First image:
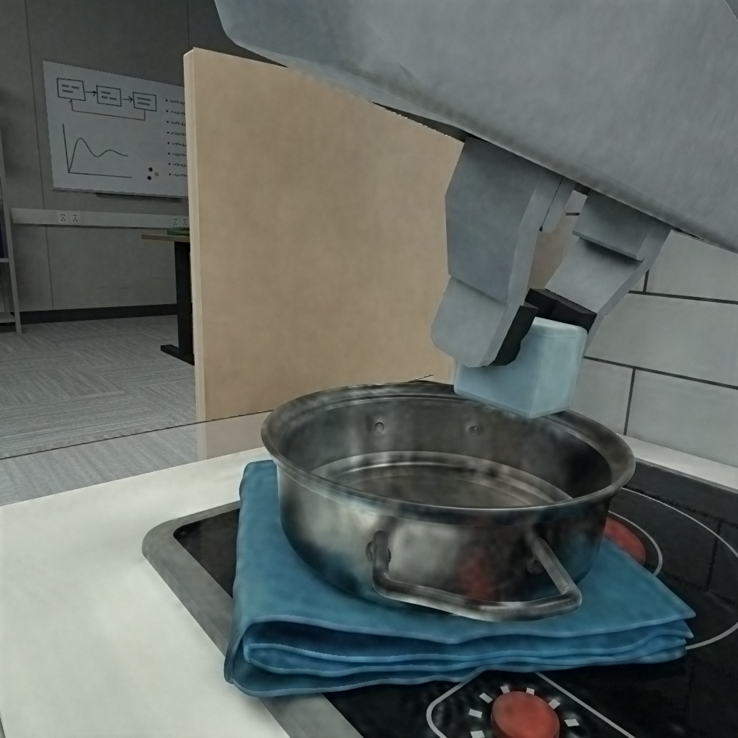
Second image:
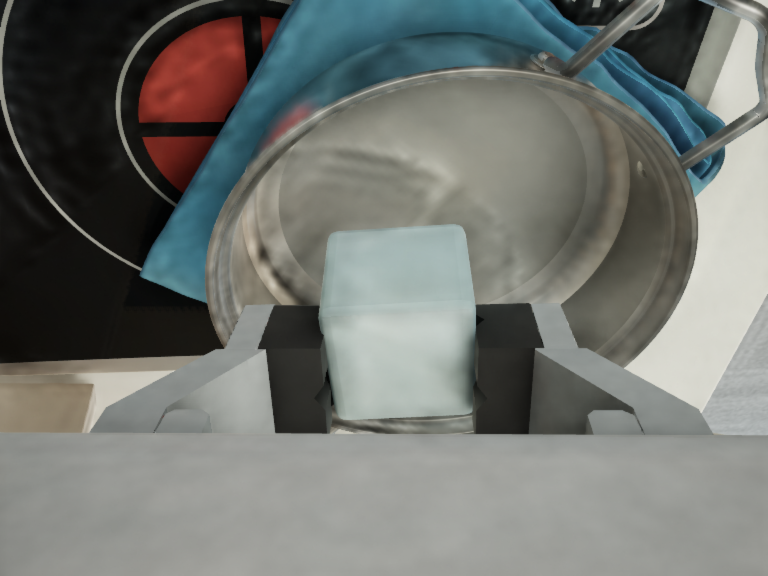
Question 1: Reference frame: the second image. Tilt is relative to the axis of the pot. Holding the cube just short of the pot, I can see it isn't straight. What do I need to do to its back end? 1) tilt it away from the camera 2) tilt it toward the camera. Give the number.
1

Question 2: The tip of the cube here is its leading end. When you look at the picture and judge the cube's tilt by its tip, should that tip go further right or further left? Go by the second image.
The tip should go further left.

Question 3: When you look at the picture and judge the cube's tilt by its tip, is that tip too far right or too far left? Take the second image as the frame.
The tip is too far right.

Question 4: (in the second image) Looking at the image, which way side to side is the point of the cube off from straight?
Right

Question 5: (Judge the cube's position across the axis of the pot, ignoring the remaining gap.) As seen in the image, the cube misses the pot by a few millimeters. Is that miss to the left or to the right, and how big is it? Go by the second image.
To the left, 9.6 mm

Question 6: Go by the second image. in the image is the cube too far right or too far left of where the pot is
too far left

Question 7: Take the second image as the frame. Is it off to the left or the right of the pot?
left

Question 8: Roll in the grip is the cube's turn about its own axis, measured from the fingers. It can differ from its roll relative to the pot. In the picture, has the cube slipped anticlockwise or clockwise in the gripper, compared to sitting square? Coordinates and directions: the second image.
anticlockwise

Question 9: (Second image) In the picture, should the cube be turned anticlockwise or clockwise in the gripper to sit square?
clockwise

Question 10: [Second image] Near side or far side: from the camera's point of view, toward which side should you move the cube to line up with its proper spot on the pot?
Far side

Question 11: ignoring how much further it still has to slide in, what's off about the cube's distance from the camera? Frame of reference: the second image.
it's too close

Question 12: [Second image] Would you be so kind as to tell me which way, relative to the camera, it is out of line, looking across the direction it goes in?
Toward the camera
